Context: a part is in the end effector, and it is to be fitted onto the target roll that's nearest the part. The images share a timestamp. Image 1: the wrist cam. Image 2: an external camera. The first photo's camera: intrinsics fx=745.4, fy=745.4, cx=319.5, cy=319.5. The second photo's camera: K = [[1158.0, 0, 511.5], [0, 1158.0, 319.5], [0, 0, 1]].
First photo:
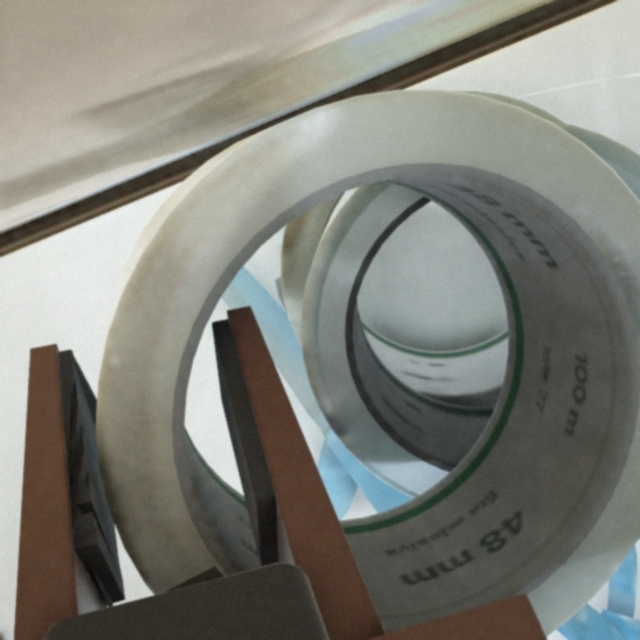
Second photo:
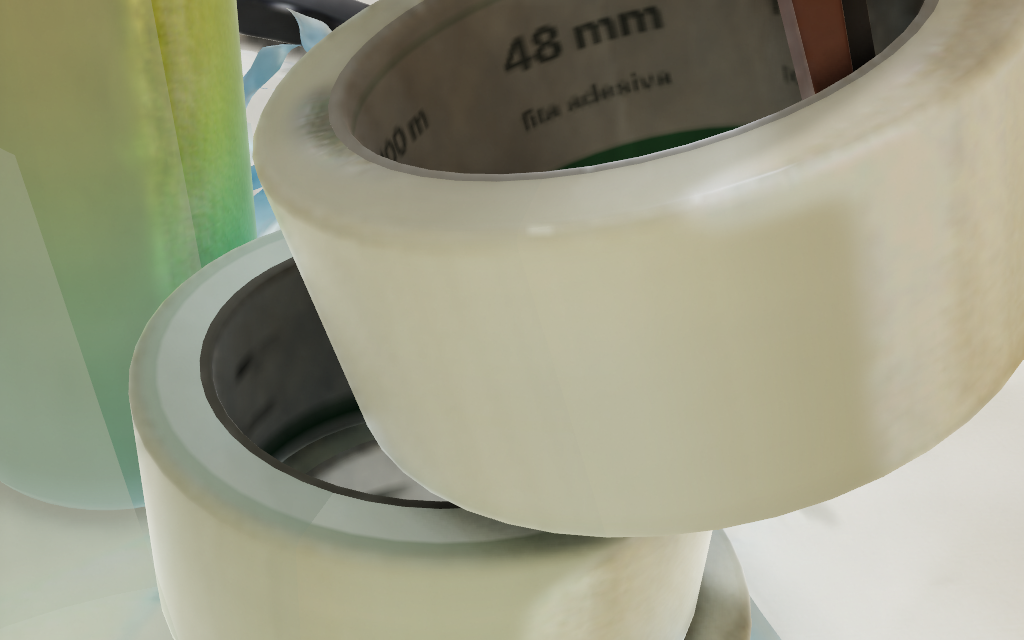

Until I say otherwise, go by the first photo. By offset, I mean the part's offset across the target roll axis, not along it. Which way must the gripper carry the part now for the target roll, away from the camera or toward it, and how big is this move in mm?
Away from the camera, 10.4 mm.

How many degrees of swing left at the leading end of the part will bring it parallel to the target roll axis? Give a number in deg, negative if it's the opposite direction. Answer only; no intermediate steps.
-19

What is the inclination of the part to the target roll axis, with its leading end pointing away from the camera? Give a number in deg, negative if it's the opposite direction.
1

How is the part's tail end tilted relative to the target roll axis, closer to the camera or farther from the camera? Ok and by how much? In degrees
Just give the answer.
Closer, 1 degree

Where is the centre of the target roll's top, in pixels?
(506, 334)

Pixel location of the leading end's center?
(349, 356)

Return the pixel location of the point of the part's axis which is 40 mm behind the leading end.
(410, 405)

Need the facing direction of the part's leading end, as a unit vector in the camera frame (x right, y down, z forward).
[-0.24, -0.17, 0.96]

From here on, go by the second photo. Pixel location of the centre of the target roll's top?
(440, 347)

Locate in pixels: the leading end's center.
(678, 290)

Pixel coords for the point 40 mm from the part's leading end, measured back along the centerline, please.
(628, 62)

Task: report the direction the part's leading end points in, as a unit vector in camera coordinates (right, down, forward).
[0.26, 0.79, 0.56]

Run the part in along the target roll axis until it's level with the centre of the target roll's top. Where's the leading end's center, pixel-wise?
(661, 391)

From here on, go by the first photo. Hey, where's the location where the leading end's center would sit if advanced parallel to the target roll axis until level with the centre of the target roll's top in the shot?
(351, 330)

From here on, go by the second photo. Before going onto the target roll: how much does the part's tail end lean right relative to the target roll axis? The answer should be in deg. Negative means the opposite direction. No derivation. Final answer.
-18

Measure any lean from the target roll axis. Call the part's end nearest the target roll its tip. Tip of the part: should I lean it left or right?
Left.
